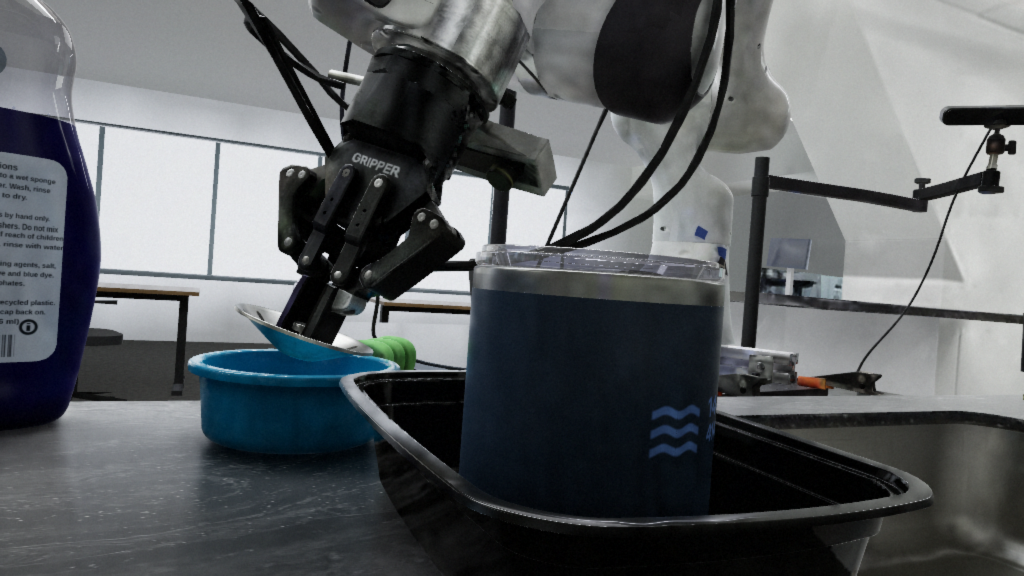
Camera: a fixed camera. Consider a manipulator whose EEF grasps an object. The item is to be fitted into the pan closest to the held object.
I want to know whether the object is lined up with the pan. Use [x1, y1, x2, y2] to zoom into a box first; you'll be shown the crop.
[120, 200, 460, 540]
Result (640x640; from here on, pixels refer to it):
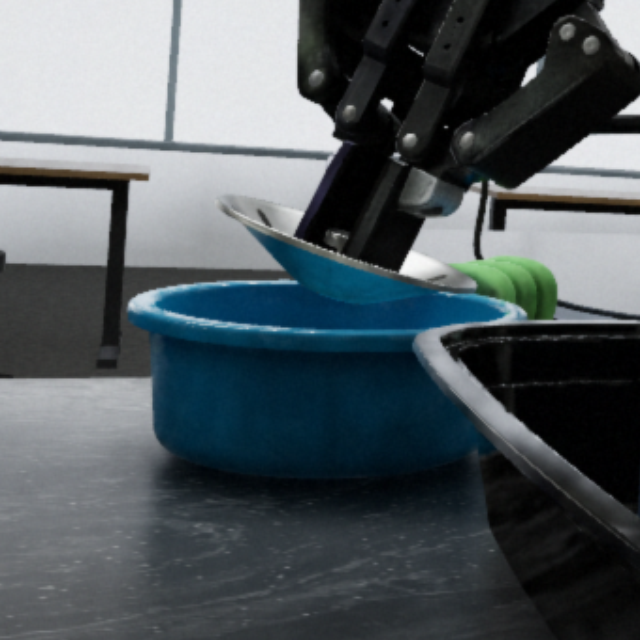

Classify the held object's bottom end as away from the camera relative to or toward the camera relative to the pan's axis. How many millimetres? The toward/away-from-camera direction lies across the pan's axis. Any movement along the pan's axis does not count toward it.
Can't tell exactly from this view: somewhere between 12.0 mm toward and 6.0 mm away. A closer look or another angle would help.

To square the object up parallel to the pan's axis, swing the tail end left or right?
left

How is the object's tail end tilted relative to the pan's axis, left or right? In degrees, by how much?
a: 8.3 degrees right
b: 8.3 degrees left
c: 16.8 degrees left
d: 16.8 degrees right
d

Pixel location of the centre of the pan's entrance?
(337,303)

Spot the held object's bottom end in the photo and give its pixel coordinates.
(329,295)

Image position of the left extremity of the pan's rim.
(154,297)

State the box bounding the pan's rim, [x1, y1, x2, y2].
[154, 282, 506, 329]

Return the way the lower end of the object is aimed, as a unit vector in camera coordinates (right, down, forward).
[-0.35, 0.93, -0.04]

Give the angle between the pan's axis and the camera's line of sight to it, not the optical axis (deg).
82.2

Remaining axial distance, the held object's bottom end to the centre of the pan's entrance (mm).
2.8 mm

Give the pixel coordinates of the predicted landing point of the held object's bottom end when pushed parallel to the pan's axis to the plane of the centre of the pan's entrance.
(329,304)
